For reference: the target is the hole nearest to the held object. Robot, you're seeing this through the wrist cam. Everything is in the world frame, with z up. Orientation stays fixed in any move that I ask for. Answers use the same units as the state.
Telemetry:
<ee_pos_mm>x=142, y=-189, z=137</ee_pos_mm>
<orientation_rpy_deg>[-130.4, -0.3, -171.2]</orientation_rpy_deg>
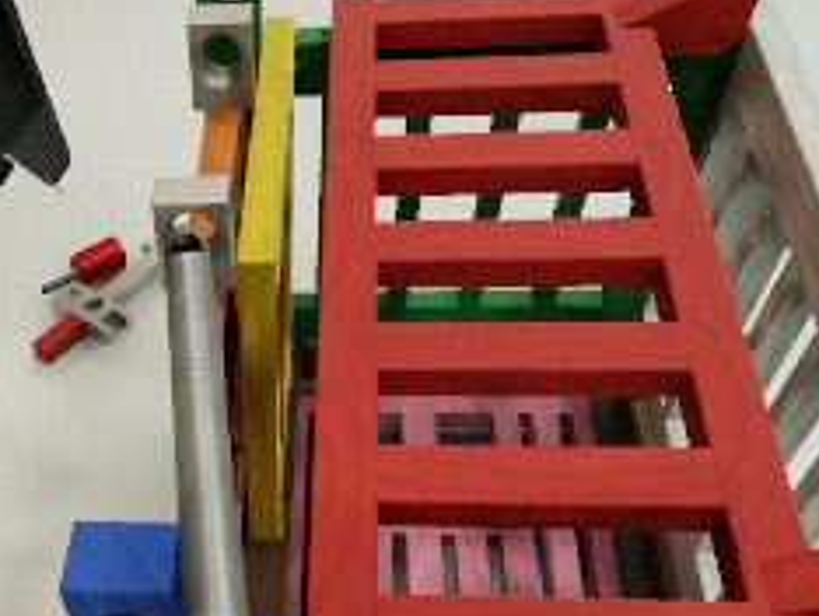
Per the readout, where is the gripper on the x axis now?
142
